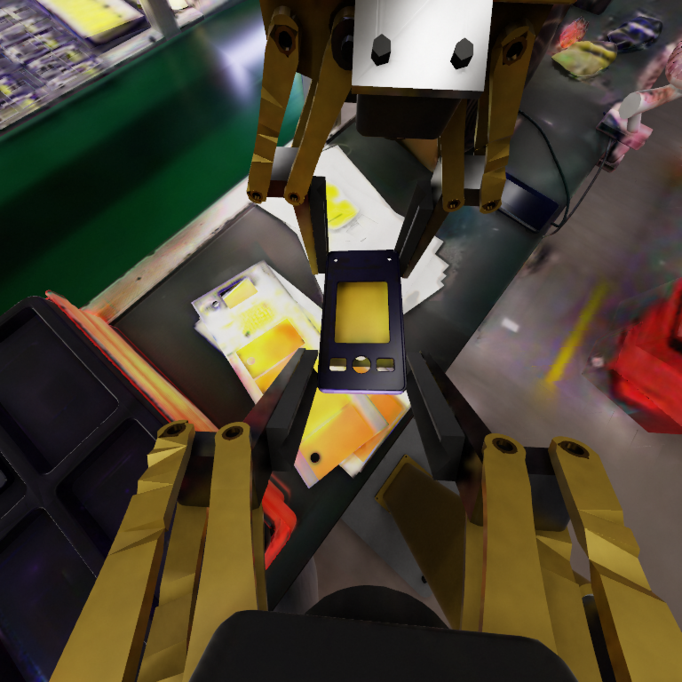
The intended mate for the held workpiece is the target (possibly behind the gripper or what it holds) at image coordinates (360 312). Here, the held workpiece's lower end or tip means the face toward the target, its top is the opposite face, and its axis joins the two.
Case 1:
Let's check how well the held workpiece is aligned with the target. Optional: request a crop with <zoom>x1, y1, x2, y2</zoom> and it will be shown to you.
<zoom>260, 230, 480, 450</zoom>
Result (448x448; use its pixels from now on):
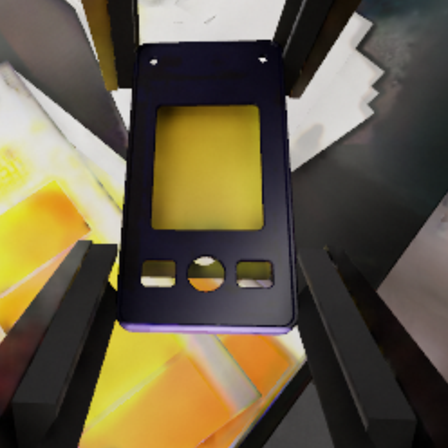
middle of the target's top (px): (204, 168)
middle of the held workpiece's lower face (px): (206, 176)
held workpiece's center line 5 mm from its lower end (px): (207, 169)
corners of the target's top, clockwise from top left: (145, 69), (265, 72), (271, 281), (135, 276)
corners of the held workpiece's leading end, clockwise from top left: (137, 53), (280, 50), (296, 337), (116, 332)
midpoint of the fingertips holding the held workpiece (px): (206, 272)
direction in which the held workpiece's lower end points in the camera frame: [0.07, 0.38, 0.92]
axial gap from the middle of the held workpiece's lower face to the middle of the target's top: 0.0116 m
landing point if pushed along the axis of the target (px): (204, 189)
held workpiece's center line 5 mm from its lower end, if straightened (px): (208, 171)
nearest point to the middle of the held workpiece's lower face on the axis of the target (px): (207, 154)
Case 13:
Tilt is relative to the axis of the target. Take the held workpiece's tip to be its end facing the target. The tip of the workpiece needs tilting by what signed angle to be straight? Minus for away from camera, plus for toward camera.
-4°
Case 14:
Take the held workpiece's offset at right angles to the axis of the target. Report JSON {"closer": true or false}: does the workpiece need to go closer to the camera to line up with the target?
{"closer": false}
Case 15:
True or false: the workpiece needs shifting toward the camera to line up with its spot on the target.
False
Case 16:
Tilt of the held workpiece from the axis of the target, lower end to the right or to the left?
right
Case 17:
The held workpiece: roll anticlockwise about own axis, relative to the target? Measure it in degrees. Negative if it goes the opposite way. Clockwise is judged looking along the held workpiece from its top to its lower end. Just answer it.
0
